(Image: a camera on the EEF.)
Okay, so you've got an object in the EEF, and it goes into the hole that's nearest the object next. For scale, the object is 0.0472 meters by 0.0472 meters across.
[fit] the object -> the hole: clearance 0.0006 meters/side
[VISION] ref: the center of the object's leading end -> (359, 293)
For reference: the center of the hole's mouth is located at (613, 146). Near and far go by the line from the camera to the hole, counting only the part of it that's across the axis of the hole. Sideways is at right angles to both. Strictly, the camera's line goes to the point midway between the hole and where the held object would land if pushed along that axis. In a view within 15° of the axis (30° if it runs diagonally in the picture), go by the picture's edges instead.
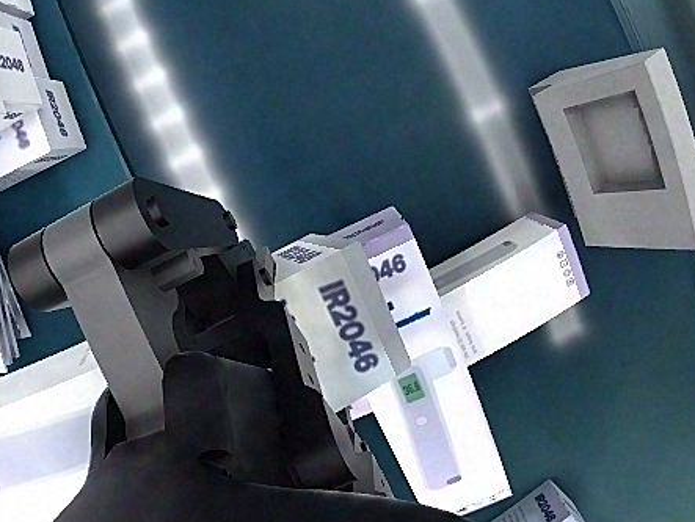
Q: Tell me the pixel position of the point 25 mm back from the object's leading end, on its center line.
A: (298, 327)

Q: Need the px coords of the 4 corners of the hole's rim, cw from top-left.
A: (562, 108), (634, 89), (666, 188), (593, 194)

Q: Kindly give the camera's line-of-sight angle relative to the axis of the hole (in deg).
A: 41

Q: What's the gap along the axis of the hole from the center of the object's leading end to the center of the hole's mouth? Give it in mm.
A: 145.7 mm

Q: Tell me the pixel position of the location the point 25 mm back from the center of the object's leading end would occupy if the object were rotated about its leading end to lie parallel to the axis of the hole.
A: (298, 327)

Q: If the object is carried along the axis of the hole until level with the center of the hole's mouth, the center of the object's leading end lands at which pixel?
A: (600, 134)

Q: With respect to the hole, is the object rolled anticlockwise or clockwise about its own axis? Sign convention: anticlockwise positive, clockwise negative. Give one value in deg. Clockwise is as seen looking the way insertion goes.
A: 0

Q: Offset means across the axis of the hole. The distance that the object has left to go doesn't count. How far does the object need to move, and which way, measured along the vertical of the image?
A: 8.6 mm toward the bottom

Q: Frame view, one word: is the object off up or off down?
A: up

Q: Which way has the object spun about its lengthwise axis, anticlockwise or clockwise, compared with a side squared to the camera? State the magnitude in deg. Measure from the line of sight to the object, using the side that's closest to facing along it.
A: 19° clockwise

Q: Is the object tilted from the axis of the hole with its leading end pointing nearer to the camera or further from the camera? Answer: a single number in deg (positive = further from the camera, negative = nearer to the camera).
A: 1

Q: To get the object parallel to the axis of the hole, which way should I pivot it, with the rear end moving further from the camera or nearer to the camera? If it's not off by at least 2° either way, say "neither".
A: neither

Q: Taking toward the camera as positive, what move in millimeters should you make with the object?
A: 2.9 mm

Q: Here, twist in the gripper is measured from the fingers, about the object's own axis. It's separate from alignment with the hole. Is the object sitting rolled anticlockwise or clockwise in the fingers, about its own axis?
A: anticlockwise
